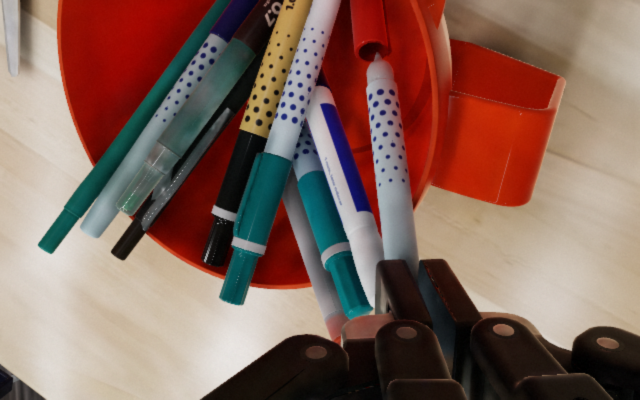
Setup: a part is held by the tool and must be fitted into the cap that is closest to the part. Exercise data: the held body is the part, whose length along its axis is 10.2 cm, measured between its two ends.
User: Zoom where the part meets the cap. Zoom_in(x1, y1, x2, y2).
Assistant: zoom_in(320, 0, 450, 130)
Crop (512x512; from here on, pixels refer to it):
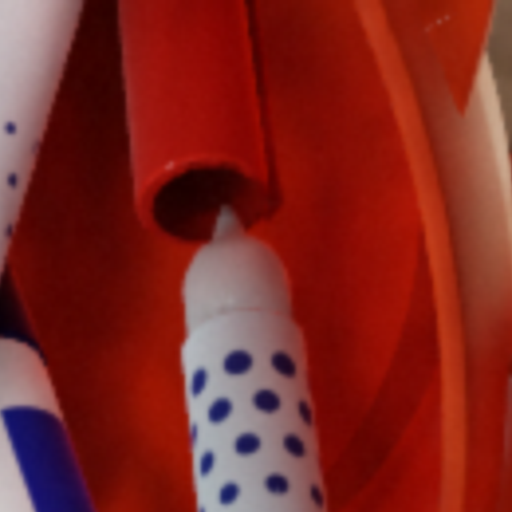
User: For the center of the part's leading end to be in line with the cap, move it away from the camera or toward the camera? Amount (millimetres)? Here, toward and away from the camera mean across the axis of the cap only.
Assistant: away, 0.2 mm
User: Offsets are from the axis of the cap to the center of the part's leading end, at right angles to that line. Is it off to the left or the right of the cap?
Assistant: right
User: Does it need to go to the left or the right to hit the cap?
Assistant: left
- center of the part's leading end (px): (226, 208)
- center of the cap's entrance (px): (206, 204)
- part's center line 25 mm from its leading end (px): (254, 446)
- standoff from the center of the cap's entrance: 0.9 mm
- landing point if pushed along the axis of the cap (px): (225, 200)
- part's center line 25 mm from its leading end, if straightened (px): (254, 447)
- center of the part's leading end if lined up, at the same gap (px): (206, 212)
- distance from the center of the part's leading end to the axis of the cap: 1.7 mm
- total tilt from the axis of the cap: 0°
